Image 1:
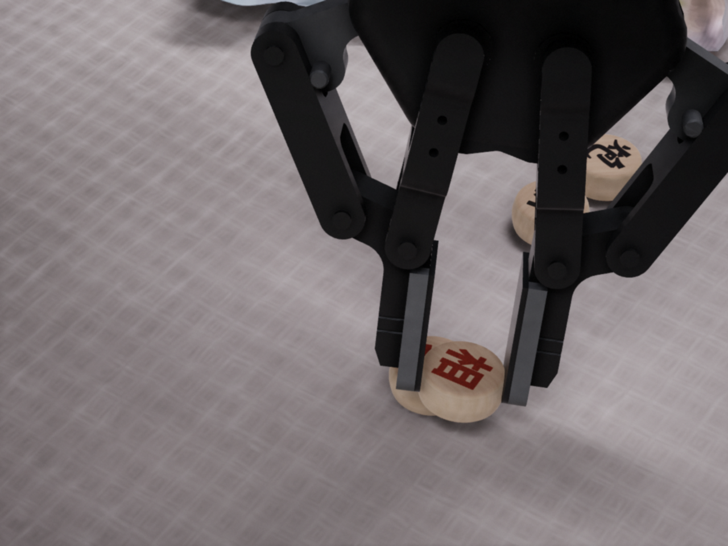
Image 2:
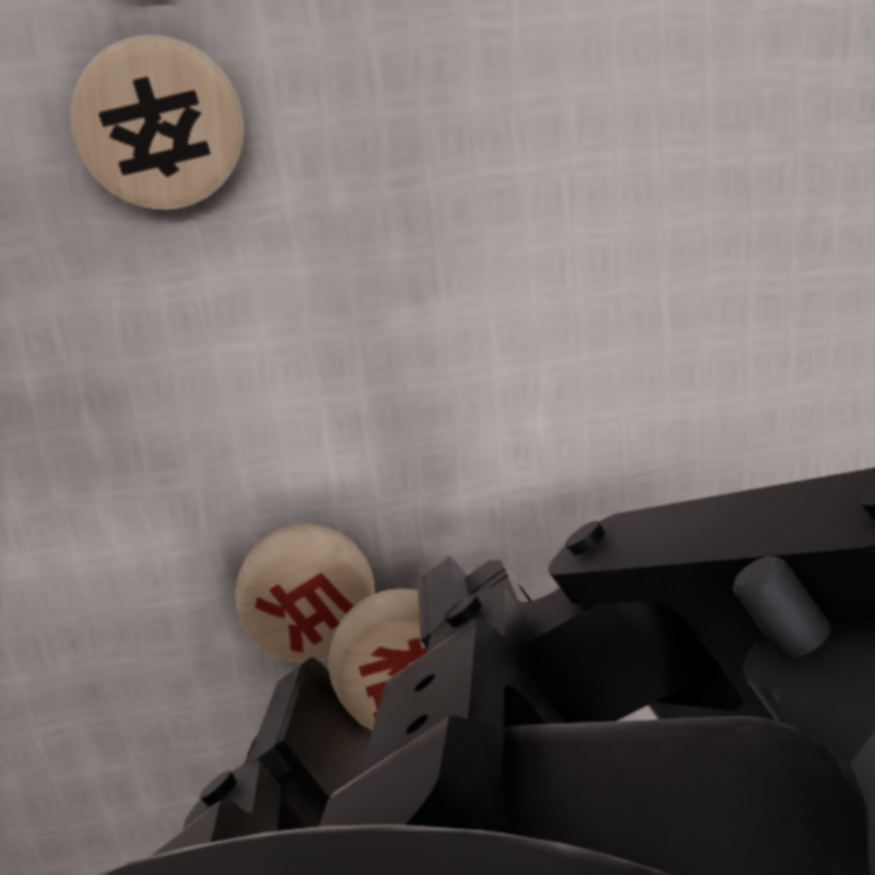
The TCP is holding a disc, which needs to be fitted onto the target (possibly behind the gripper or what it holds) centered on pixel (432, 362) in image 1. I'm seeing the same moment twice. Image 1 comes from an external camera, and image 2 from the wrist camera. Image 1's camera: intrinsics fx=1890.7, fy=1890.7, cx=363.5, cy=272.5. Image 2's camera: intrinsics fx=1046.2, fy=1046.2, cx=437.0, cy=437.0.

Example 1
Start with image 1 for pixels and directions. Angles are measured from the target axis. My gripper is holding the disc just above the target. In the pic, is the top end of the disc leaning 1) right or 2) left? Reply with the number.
1

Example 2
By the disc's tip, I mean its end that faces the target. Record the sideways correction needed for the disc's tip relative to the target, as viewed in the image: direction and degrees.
Right, 3°

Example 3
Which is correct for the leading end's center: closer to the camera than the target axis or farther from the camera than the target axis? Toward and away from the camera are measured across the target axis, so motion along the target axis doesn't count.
closer

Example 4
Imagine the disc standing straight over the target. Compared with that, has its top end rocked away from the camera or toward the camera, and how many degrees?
Away from the camera, 3 degrees.
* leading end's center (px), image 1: (459, 395)
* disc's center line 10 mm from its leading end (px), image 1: (463, 369)
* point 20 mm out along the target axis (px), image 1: (436, 311)
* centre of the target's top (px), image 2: (306, 608)
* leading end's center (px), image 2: (397, 646)
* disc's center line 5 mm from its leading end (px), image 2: (400, 660)
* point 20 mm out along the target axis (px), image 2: (310, 675)
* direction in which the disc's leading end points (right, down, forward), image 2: [-0.16, -0.30, 0.94]
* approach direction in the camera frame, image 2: [-0.15, -0.37, 0.92]
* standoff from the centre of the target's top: 2.7 mm
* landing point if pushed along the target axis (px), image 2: (395, 637)
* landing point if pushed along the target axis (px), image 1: (458, 402)

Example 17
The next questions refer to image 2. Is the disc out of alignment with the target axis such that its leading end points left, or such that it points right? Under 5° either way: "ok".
ok

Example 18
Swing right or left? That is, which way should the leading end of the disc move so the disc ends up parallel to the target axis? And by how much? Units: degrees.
right, 1°

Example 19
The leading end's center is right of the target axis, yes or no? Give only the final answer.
yes

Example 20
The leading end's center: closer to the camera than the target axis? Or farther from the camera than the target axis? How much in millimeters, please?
farther, 8.5 mm

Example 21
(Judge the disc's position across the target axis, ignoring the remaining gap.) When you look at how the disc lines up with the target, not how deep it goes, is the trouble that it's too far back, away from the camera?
Yes
